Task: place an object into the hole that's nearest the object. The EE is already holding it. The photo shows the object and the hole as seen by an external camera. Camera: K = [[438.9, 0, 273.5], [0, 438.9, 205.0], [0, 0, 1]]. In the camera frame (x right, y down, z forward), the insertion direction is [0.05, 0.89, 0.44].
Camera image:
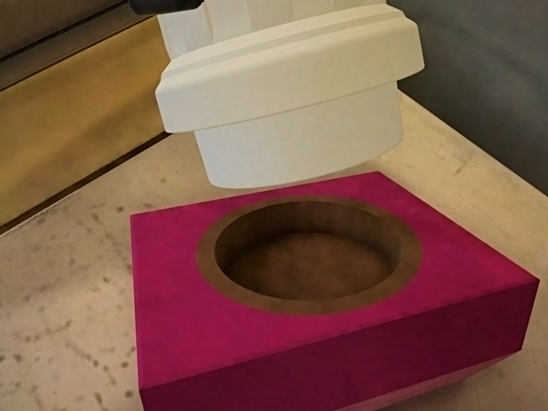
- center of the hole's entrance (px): [306, 241]
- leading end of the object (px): [304, 155]
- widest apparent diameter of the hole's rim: 188 px
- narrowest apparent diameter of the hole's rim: 99 px
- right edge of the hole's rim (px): [400, 240]
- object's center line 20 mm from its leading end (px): [288, 87]
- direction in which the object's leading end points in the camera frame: [0.24, 0.93, 0.29]
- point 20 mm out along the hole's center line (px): [305, 185]

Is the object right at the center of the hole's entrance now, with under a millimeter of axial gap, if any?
no
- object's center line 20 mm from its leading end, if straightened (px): [302, 86]
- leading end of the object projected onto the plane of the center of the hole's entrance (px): [305, 241]

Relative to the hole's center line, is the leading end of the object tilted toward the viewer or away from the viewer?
toward

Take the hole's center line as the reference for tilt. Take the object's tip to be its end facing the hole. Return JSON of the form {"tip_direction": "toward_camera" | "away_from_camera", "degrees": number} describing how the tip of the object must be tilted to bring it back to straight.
{"tip_direction": "away_from_camera", "degrees": 8}

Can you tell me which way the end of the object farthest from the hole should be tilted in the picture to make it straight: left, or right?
Right

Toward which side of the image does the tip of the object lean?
Right
